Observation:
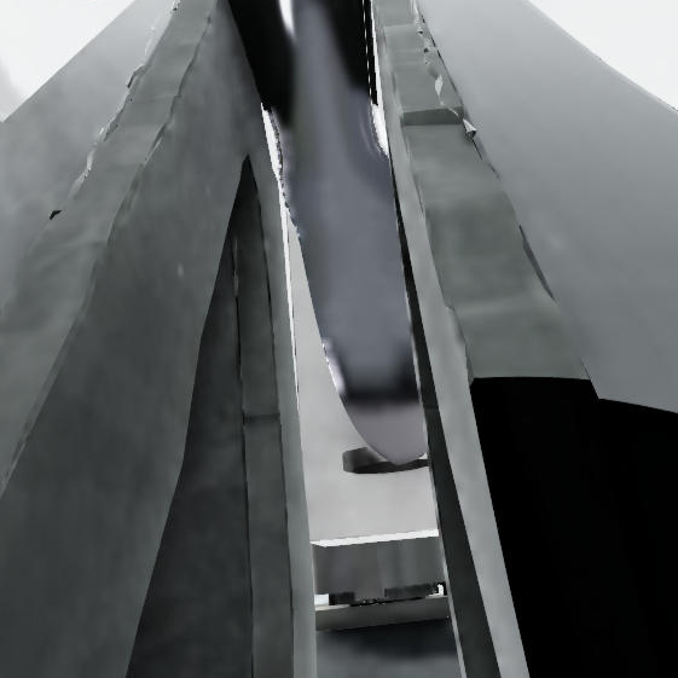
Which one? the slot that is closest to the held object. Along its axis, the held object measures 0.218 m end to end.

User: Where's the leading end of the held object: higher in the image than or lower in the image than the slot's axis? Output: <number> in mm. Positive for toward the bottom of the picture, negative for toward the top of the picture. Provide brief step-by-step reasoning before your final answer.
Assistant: Leading end at [402, 462], slot at [391, 457]
Gap along the axis ≈ 0.2 mm
Pushed straight in, it lands at [402, 463]
Its miss has a component of 5.4 px toward the bottom of the picture
Scale that way ≈ 4.58 px/mm
Offset = 5.4 / 4.58 = 1.2 mm
Answer: 1.2
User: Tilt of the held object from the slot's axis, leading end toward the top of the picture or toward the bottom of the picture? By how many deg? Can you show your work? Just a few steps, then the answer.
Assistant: Leading end at [402, 462]
50 mm back along its center line: [390, 379]
If it were straight, that would be at [394, 420]
The difference has a component of 41.5 px toward the top of the picture
At about 6.22 px/mm, that's 41.5 / 6.22 = 6.7 mm
Its back end leans asin(6.7 / 50) = 8° that way, so its leading end points toward the bottom of the picture
Answer: 8° down
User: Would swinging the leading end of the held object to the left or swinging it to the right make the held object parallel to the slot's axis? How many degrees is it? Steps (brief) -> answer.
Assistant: Leading end at [402, 462]
50 mm back along its center line: [390, 379]
If it were straight, that would be at [394, 420]
The difference has a component of 3.9 px to the left
At about 6.35 px/mm, that's 3.9 / 6.35 = 0.6 mm
Its back end leans asin(0.6 / 50) = 1° that way, so its leading end points to the right
Answer: 1° left
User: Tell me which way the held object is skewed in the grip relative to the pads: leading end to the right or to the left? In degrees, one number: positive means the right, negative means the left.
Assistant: 0
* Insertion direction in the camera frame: [0.06, 0.27, 0.96]
